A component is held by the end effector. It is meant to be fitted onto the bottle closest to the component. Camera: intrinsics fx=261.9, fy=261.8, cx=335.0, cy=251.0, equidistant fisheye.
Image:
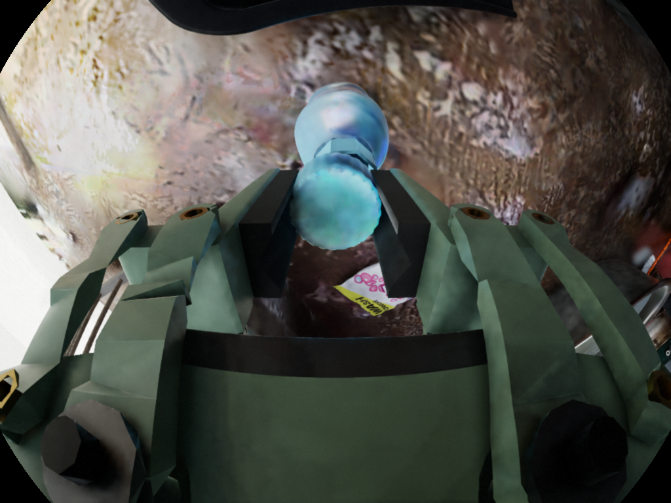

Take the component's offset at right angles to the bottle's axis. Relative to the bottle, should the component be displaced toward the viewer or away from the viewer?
Toward the viewer
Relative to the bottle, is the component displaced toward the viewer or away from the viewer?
Away from the viewer
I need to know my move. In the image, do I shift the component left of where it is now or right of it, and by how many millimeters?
Right of it, 4 mm
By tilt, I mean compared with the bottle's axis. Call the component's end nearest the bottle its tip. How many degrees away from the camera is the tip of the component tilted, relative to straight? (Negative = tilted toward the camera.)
5°
